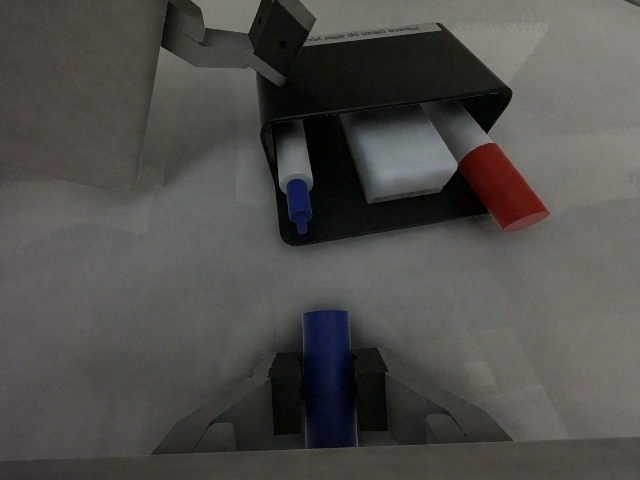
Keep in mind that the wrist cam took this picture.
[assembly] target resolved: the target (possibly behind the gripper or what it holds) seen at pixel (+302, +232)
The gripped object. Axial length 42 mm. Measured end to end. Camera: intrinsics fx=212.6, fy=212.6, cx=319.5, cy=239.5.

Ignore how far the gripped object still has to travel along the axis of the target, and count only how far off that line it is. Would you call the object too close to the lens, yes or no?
No

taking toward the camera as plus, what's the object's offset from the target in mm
-7 mm

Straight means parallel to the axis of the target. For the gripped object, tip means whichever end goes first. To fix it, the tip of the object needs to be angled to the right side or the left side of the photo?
It needs to be angled to the left side.

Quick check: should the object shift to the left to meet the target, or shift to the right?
It should shift to the left.

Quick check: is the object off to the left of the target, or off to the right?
It's off to the right.
